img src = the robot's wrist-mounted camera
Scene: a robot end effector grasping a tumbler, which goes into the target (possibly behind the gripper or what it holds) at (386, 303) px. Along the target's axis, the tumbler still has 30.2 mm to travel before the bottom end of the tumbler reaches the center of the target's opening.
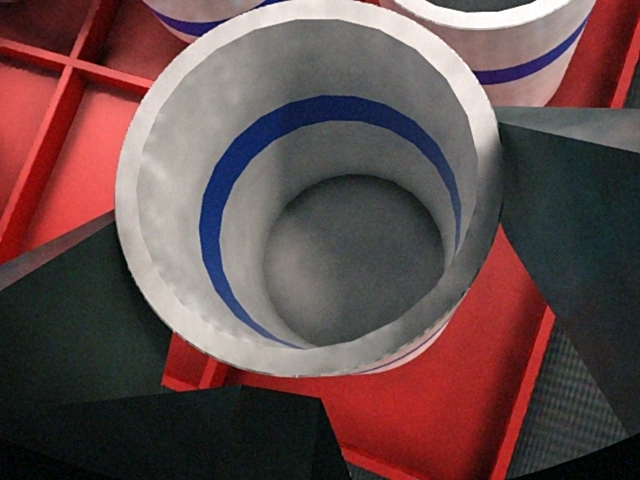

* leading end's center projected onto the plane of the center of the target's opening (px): (377, 290)

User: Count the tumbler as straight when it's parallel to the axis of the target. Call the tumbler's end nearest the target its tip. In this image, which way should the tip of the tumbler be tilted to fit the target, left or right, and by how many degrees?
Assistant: Right, 3 degrees

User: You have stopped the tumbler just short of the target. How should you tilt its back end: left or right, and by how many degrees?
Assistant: Left, 3°
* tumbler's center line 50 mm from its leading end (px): (321, 208)

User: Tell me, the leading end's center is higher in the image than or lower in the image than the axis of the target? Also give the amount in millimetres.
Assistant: higher, 3.6 mm

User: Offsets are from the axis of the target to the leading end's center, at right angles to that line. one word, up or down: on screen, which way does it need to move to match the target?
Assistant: down

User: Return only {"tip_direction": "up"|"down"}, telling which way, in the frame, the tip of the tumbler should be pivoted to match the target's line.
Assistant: {"tip_direction": "up"}

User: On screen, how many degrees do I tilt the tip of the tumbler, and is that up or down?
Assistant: 2°, up
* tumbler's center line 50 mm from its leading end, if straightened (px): (305, 221)
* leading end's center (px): (358, 272)
